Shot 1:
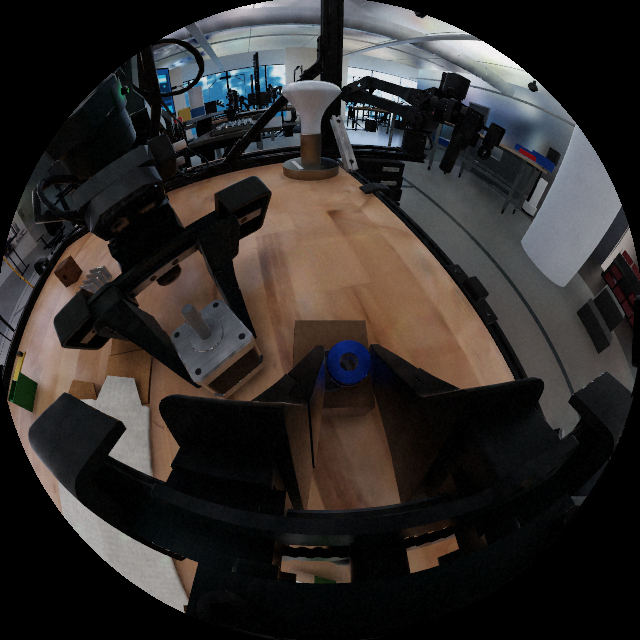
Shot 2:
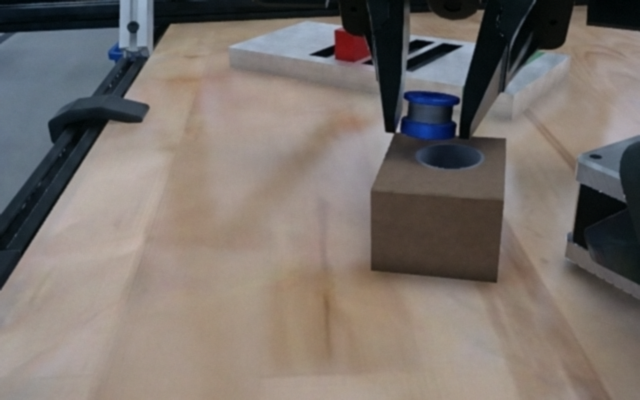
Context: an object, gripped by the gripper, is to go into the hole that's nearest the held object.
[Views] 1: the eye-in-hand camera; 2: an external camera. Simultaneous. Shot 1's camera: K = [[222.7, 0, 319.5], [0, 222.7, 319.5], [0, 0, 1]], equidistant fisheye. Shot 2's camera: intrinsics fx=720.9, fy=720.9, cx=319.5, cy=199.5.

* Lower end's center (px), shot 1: (347, 367)
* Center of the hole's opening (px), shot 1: (329, 369)
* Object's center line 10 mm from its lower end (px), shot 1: (348, 363)
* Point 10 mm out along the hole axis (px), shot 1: (330, 362)
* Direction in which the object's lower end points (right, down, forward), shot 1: [0.05, 0.39, 0.92]
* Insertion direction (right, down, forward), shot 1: [-0.02, 0.55, 0.83]
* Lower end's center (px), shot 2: (427, 134)
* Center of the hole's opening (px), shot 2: (449, 156)
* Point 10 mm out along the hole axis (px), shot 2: (450, 130)
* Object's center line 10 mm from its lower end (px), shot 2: (430, 106)
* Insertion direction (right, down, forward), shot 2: [0.03, 0.89, 0.45]
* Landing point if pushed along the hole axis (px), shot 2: (426, 152)
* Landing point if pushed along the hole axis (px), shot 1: (345, 372)
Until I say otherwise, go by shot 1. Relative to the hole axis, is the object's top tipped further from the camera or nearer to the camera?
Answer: Nearer
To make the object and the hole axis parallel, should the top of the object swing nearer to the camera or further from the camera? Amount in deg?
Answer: Further, 11 deg
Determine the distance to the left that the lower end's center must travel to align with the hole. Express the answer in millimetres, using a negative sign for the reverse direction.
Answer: 8.6
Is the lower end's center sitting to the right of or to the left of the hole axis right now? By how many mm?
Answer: Right, 8.6 mm
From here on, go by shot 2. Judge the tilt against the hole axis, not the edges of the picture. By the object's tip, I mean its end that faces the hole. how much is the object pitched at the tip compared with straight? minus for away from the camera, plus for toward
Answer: +10°
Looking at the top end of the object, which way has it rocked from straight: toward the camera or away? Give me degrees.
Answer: Away from the camera, 10°
